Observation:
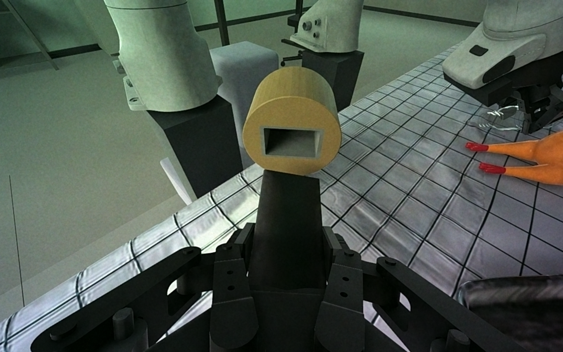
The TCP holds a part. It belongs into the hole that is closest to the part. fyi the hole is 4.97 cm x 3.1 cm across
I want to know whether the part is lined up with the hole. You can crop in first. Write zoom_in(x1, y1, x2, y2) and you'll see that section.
zoom_in(160, 80, 390, 310)
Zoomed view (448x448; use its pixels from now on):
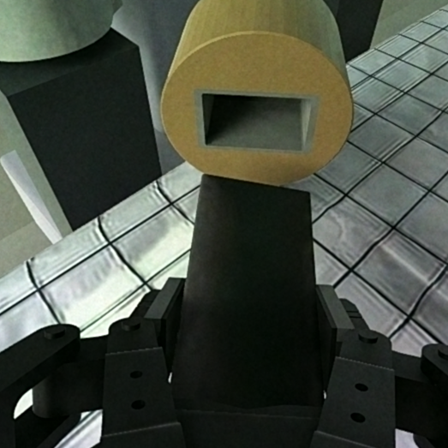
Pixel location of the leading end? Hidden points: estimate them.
(250, 202)
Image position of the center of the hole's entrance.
(255, 123)
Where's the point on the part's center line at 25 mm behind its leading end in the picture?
(248, 248)
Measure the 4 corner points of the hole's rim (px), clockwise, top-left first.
(201, 93), (313, 99), (303, 151), (204, 145)
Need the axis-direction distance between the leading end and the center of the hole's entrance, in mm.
31
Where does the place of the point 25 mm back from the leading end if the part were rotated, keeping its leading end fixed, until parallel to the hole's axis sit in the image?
(247, 248)
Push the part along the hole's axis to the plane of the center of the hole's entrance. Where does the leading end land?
(253, 156)
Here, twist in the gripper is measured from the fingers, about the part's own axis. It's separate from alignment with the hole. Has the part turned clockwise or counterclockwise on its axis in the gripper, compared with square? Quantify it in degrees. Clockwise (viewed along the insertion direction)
10° clockwise
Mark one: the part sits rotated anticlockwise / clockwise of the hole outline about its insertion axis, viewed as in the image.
clockwise
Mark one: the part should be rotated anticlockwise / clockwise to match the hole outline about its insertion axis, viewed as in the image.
anticlockwise
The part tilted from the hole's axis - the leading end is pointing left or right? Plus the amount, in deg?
1° left
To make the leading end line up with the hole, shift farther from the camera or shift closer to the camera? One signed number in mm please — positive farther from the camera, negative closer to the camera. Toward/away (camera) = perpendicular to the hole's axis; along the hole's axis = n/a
-21
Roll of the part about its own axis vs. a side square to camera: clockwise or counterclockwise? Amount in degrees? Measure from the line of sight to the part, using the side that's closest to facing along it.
10° clockwise
